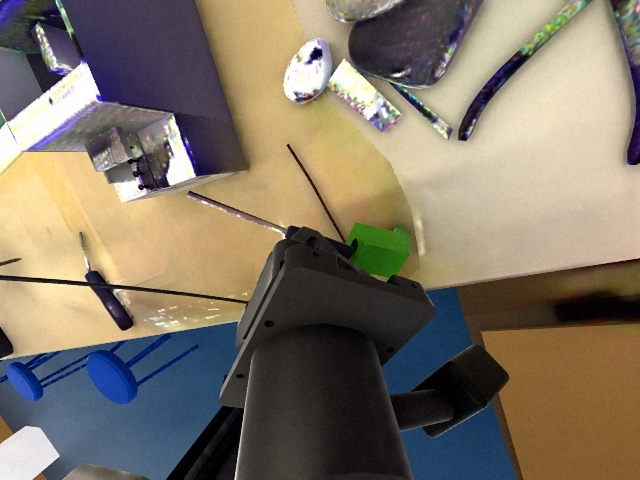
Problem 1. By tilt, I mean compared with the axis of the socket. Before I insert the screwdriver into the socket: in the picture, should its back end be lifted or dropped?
Dropped
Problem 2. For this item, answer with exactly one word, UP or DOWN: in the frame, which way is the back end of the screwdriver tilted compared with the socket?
UP
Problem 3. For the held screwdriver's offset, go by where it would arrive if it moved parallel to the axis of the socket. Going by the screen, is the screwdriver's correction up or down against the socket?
The correction is up on the screen.
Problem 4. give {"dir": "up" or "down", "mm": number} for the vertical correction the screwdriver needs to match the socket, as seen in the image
{"dir": "up", "mm": 6.2}
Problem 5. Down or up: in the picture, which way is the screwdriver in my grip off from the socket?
down
